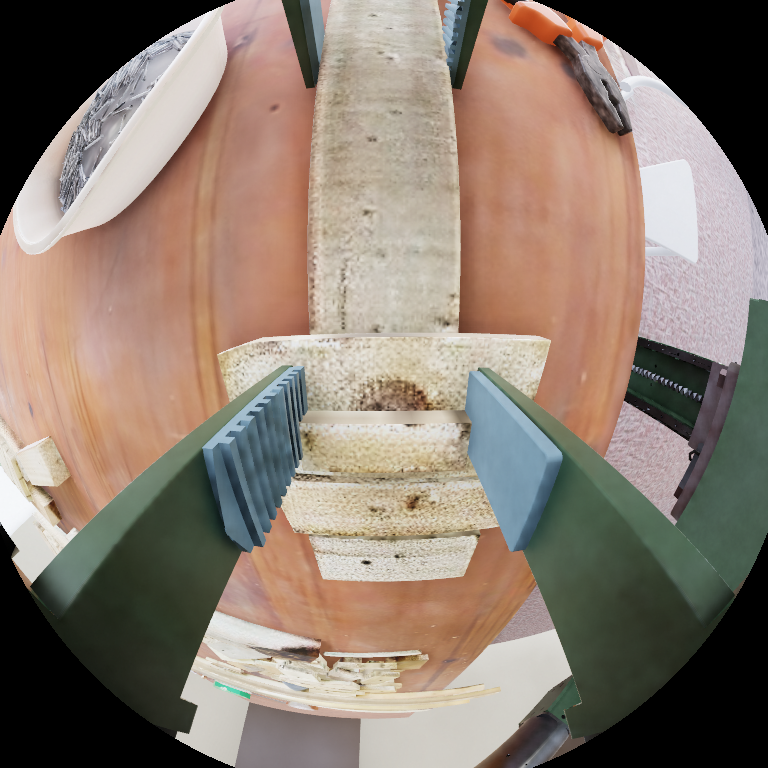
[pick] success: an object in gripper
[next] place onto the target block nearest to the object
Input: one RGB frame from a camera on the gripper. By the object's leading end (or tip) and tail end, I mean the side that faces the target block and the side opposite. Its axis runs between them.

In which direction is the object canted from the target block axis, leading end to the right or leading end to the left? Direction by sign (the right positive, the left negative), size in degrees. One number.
0
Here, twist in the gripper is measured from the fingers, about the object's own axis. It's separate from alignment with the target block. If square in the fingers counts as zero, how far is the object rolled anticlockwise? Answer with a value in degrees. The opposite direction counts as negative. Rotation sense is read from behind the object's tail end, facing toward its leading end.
1
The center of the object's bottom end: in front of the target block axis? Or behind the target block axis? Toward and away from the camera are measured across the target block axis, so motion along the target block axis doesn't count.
behind
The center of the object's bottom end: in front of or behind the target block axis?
behind
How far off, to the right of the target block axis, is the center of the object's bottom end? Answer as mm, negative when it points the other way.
0.0
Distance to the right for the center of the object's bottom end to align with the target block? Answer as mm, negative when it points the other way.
0.0
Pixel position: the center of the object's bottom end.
[384, 434]
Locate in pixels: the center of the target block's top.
[384, 417]
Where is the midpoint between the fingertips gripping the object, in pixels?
[384, 406]
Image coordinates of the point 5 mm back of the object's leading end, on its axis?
[384, 443]
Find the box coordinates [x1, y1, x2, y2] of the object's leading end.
[302, 409, 465, 455]
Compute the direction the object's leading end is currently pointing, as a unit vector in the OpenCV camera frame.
[0.00, -0.33, 0.94]
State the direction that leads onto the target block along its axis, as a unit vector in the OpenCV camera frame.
[0.00, -0.31, 0.95]
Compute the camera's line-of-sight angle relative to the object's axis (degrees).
29
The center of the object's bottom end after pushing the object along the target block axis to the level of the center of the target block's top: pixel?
[384, 432]
